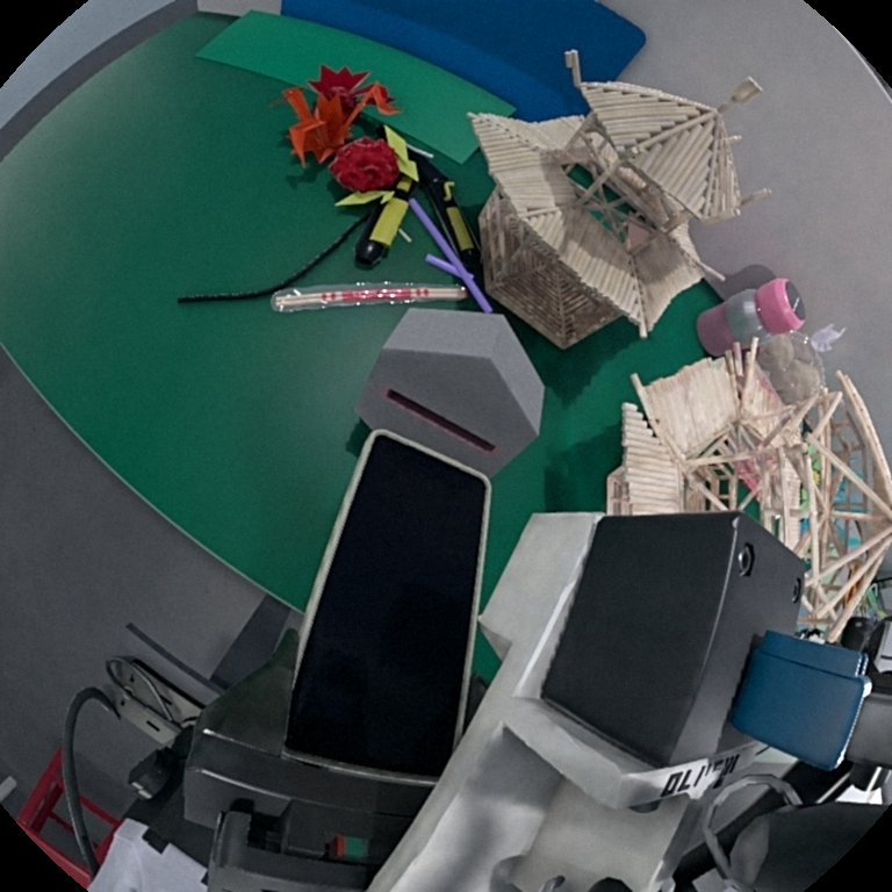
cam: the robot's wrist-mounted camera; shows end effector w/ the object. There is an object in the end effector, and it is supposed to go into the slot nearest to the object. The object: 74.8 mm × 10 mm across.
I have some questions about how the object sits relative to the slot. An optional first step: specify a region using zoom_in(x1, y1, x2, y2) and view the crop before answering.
zoom_in(160, 320, 690, 850)
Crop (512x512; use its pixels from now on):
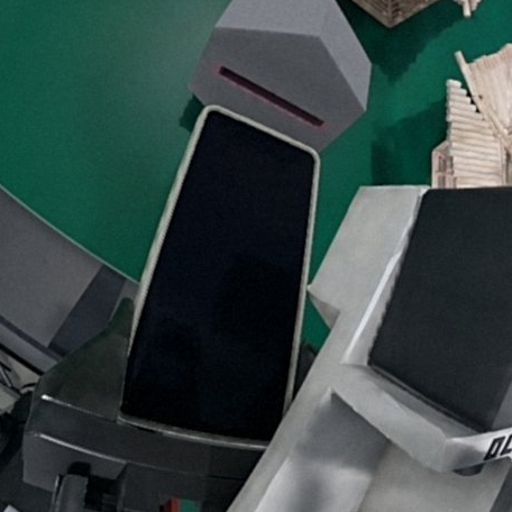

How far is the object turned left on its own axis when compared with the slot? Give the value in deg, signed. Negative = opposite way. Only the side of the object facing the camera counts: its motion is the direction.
-0.6

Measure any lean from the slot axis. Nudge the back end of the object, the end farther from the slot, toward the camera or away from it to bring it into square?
Away from it

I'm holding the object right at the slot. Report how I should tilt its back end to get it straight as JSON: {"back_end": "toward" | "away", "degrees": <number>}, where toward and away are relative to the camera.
{"back_end": "away", "degrees": 2.9}

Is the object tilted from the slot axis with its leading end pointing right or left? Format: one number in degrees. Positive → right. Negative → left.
-5.6

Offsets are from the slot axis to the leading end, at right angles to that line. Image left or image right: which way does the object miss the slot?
Image right

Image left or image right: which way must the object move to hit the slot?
Image left

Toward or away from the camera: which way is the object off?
Toward the camera
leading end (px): [263, 130]
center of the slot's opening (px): [271, 98]
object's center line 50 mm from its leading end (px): [246, 205]
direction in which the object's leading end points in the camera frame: [0.15, -0.73, 0.67]
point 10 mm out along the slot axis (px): [267, 109]
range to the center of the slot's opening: 24.4 cm
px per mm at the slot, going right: 1.6
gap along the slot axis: 30.3 mm
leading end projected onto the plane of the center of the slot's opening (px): [276, 95]
